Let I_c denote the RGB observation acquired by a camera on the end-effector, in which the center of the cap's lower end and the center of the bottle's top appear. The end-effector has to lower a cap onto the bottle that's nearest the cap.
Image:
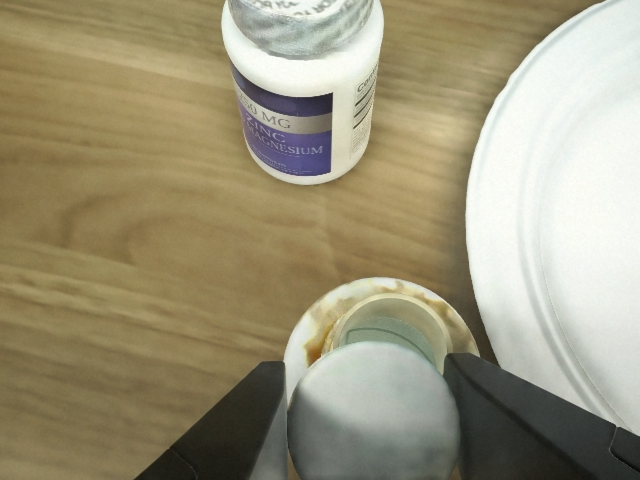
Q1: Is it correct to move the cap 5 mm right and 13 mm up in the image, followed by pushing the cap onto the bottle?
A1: Not yet. Tilt the cap's top 10 degrees up in the image, pivoting on its leading end. Then make that move, and slide it straight on.
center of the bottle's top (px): (392, 350)
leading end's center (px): (368, 425)
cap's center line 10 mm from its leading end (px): (373, 429)
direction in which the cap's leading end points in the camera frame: [-0.02, 0.21, 0.98]
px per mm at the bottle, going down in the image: 5.5
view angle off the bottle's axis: 14 degrees

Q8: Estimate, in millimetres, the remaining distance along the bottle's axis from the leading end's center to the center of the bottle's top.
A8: Can't tell exactly from nearly end-on: about 0 to 13 mm. A side view would settle it.
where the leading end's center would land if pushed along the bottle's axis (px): (366, 427)
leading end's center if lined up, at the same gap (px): (394, 345)
